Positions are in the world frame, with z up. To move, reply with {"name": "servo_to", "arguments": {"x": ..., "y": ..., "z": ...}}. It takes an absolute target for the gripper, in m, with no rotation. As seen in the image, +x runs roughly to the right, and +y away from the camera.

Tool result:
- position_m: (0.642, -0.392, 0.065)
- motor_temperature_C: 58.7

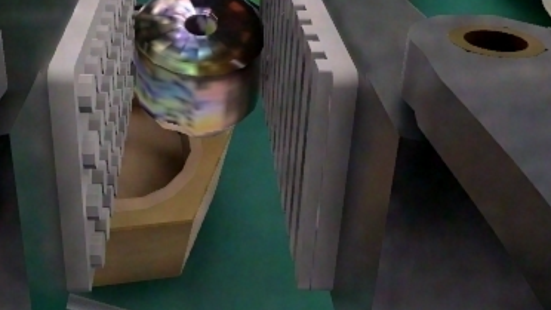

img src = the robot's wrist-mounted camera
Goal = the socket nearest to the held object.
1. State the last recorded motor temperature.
58.7 C
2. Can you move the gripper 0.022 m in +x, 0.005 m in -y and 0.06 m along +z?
{"name": "servo_to", "arguments": {"x": 0.664, "y": -0.397, "z": 0.125}}
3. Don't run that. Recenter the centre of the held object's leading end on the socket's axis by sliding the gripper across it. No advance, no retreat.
{"name": "servo_to", "arguments": {"x": 0.630, "y": -0.389, "z": 0.065}}
